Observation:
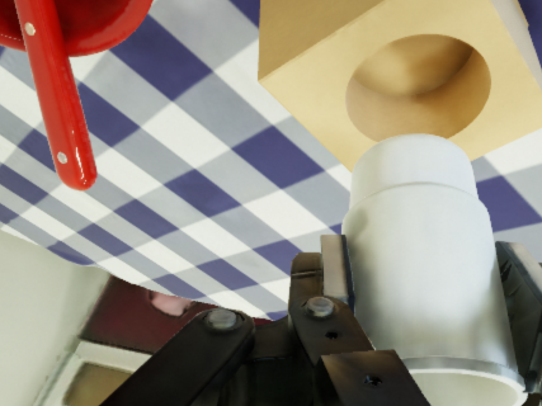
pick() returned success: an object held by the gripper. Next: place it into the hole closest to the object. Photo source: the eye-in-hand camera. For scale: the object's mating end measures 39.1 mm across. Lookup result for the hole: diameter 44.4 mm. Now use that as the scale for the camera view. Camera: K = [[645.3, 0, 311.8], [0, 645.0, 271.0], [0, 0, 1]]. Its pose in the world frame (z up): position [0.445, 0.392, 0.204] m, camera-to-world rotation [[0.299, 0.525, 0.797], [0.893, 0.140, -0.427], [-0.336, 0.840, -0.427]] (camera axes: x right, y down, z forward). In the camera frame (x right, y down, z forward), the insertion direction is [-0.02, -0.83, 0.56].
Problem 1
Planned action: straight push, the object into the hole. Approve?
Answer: No. Swing the object's tail end 4° right and 5° toward the camera, pivoting on its leading end. Shift the object 5 mm right and 2 mm away from the camera. Then slide it straight in.
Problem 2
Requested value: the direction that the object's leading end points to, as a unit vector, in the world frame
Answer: [-0.07, -0.31, -0.95]
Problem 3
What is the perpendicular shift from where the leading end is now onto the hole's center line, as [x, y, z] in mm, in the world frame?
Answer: [2.2, 4.6, -1.9]
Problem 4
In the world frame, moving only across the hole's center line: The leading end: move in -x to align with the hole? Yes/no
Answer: No
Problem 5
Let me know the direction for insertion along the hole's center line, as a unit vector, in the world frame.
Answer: [0.00, -0.37, -0.93]
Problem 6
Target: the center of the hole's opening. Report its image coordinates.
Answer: [417, 96]
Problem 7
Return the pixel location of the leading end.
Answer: [410, 164]
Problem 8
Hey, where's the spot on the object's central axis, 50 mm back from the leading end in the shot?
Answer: [421, 327]
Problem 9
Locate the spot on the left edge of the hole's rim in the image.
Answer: [346, 110]
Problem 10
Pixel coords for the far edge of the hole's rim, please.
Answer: [424, 146]
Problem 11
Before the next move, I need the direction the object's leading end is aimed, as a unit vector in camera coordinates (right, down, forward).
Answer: [0.02, -0.88, 0.48]
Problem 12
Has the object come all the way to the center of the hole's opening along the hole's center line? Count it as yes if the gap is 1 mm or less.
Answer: No
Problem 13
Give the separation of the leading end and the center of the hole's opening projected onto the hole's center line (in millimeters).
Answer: 29 mm
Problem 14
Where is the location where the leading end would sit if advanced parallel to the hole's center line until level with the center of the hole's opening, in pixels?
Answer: [400, 94]
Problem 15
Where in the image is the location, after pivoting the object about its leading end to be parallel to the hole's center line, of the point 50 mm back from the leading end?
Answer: [432, 318]
